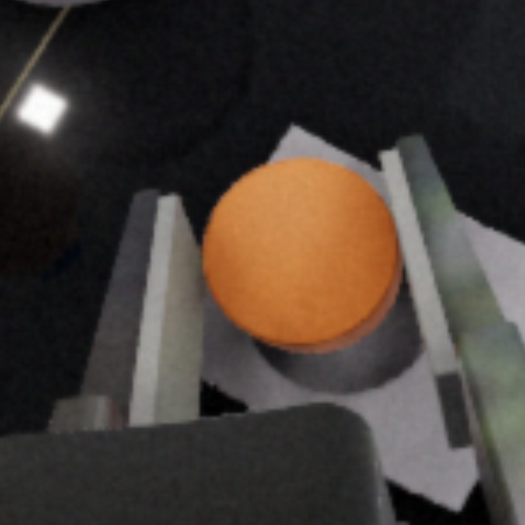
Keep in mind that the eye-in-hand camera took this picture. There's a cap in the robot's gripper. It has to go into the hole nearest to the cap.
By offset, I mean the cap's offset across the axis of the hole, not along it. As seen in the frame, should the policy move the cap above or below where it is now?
Below
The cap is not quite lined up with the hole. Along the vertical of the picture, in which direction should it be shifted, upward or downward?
Downward
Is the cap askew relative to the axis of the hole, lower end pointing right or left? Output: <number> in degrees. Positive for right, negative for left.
9
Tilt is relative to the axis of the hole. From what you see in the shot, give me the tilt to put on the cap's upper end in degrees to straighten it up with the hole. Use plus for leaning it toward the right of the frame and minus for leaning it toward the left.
9°
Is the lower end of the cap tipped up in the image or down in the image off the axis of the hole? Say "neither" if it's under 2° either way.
neither
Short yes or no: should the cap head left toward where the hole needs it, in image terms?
No
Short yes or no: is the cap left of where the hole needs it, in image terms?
Yes
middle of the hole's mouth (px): (341, 299)
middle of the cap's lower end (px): (311, 266)
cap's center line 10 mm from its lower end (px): (304, 257)
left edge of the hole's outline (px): (242, 298)
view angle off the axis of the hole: 8°
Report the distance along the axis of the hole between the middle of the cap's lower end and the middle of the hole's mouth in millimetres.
Can't tell exactly from nearly end-on: about 0 to 14 mm. A look from the side would help.
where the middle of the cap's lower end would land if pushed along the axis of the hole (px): (310, 271)
